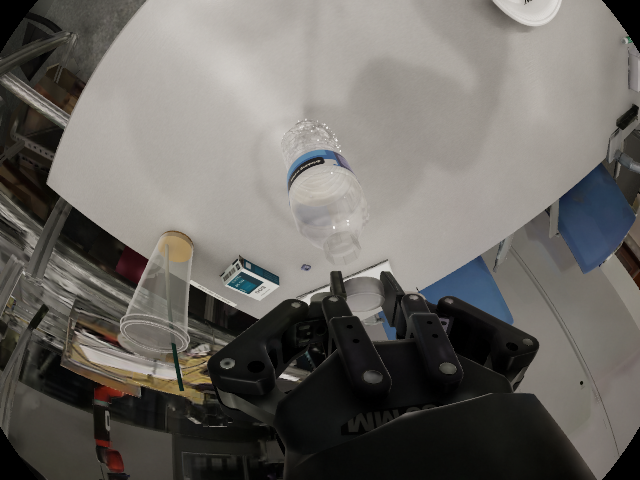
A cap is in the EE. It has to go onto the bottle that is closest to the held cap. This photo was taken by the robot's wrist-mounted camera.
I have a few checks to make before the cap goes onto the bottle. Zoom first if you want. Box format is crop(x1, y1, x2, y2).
crop(300, 220, 400, 320)
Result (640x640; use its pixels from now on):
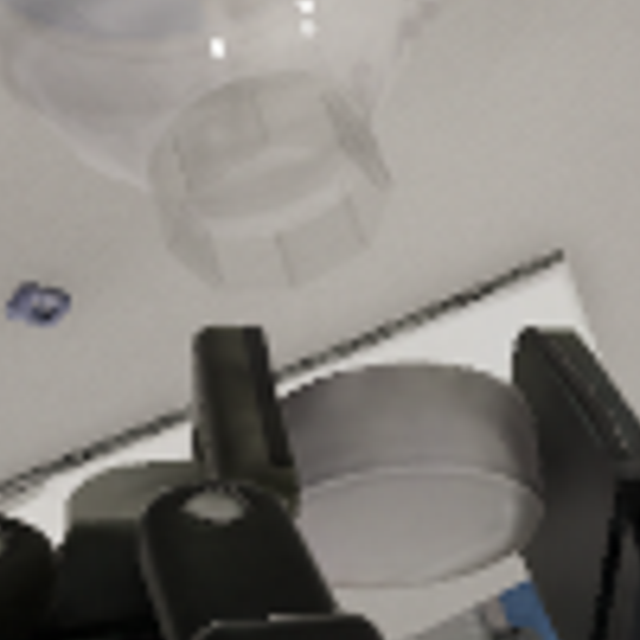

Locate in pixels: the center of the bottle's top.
[281, 218]

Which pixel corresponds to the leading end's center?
[390, 430]

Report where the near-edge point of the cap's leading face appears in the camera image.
[367, 359]

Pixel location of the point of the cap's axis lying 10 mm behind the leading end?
[398, 518]

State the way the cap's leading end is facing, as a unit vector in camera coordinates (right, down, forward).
[0.00, -0.77, 0.64]

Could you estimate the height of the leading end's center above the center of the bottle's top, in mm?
19.3

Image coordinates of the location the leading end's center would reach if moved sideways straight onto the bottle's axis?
[327, 365]

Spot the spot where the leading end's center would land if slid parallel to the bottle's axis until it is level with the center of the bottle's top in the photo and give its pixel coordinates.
[343, 290]

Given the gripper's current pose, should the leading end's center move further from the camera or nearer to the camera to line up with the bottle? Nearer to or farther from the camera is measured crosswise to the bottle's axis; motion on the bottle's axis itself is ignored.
nearer

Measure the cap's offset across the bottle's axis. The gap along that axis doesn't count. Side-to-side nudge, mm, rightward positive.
-4.0 mm

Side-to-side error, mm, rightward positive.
4.0 mm

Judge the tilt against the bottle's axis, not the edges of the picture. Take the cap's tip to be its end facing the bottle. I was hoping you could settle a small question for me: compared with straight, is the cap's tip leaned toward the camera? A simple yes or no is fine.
Yes

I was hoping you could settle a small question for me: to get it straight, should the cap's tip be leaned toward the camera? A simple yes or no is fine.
No

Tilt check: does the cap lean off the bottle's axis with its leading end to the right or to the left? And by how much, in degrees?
11° right

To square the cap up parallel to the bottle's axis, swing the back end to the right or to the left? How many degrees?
11° right

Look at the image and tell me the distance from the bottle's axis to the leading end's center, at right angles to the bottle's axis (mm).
15.3
